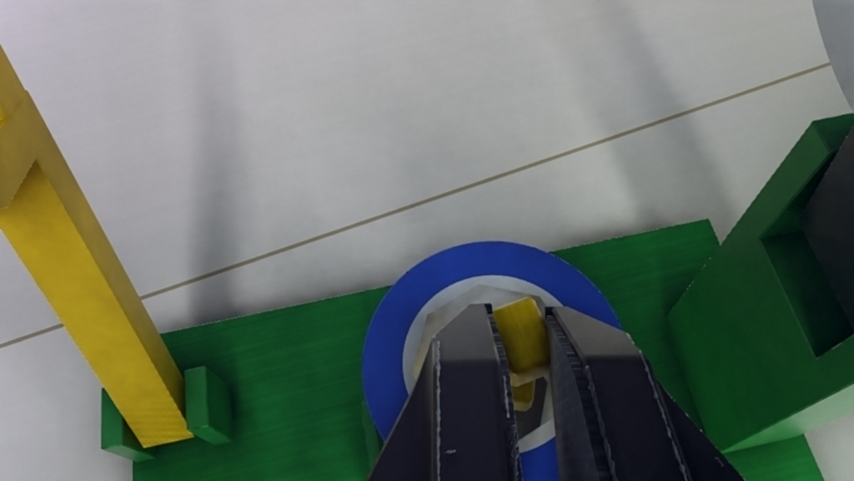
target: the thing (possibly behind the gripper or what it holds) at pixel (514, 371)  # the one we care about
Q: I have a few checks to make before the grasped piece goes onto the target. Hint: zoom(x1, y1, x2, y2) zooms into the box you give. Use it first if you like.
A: zoom(410, 250, 600, 440)
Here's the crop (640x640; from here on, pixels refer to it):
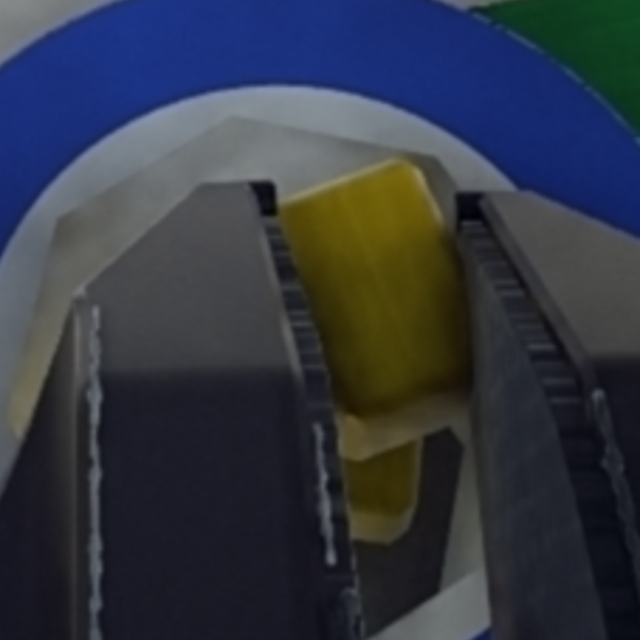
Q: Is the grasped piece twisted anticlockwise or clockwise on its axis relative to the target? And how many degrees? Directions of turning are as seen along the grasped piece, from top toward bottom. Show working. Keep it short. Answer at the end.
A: Across its bottom, its midline runs from (290, 366) to (446, 306)
Matched to the target, that would run from (284, 325) to (454, 347)
So it's rolled about 29° anticlockwise
Answer: anticlockwise, 29°
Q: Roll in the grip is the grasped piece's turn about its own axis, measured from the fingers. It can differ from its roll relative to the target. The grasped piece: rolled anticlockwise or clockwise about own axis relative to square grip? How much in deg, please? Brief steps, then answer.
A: Across its bottom, its midline runs from (290, 366) to (446, 306)
Square in the fingers, that would run from (283, 338) to (454, 334)
So it's rolled about 20° anticlockwise
Answer: anticlockwise, 20°
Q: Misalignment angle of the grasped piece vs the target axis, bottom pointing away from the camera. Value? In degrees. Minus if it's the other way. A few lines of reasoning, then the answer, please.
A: If it were straight, the grasped piece would be seen about 18° from end-on
It's seen about 18° from end-on
Its top leans 18 - 18 = 0°
Answer: 0
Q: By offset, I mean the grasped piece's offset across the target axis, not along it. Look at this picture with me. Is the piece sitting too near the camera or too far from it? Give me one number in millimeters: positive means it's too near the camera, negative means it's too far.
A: +2.2 mm
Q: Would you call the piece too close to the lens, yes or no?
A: Yes
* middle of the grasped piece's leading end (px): (368, 336)
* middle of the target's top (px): (352, 409)
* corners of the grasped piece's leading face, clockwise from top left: (245, 263), (398, 205), (496, 412), (337, 474)
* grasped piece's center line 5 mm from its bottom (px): (376, 303)
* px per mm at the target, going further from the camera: 17.5
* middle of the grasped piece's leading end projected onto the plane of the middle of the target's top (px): (344, 447)
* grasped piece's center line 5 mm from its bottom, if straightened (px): (375, 303)
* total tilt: 0°
